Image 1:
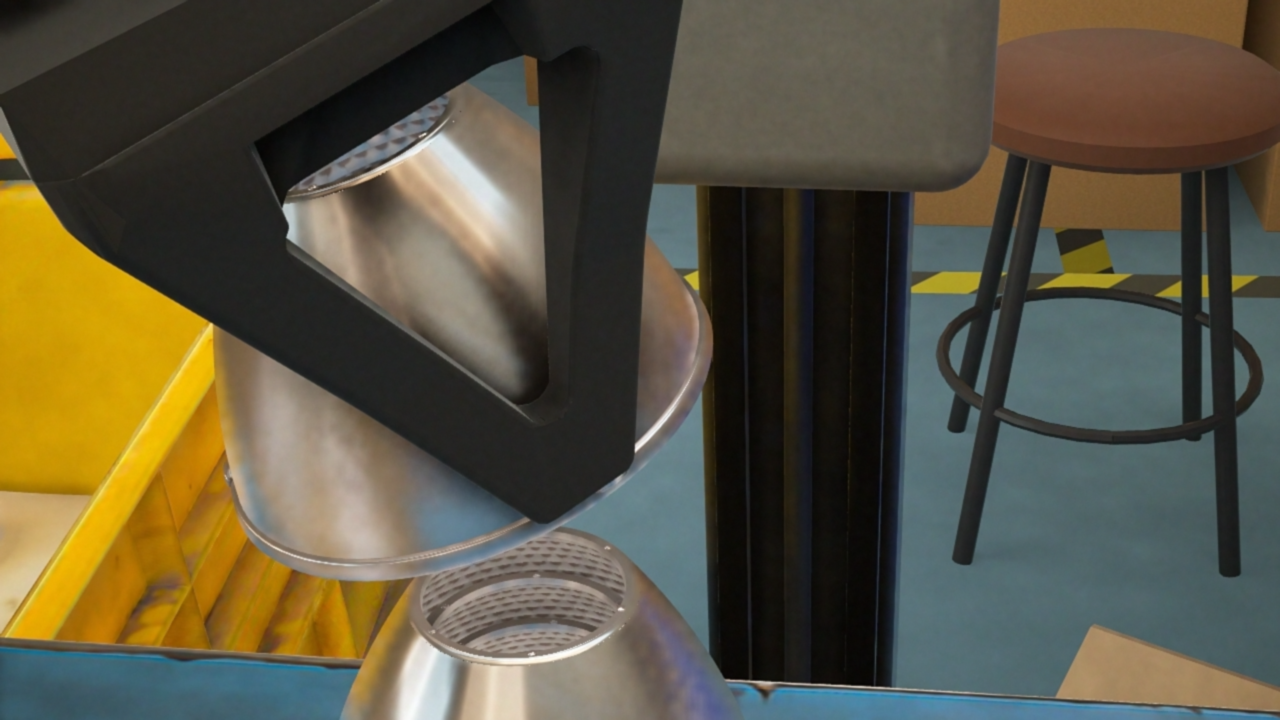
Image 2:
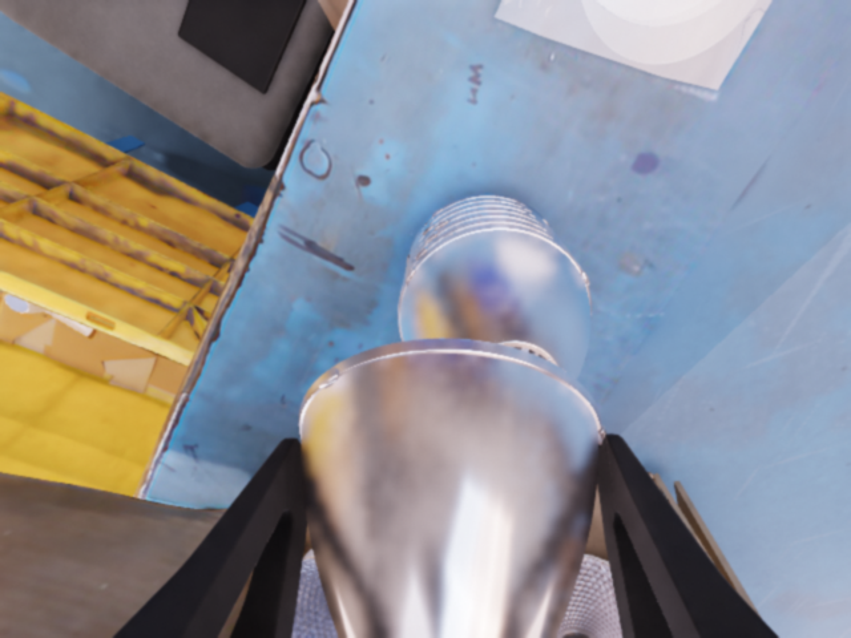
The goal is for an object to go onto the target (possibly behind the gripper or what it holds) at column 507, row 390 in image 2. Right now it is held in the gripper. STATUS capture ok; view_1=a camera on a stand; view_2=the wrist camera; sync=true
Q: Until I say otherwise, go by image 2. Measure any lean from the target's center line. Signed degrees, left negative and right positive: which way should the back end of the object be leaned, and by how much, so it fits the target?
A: +3°
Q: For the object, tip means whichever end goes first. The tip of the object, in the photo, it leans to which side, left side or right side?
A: right
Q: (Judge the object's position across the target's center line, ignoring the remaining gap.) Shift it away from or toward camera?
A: Away
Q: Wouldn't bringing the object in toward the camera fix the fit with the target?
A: No
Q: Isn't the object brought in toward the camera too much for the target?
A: Yes
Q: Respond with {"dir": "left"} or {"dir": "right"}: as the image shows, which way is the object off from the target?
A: {"dir": "left"}
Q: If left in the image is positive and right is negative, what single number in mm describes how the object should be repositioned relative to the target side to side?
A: -17.0 mm
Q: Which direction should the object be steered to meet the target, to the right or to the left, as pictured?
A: It should be steered to the right.
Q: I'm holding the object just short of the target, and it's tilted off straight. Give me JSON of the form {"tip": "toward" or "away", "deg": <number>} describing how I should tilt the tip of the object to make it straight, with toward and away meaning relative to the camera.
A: {"tip": "away", "deg": 16}
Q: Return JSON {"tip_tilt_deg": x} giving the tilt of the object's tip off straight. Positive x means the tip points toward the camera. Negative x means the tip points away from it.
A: {"tip_tilt_deg": 16}
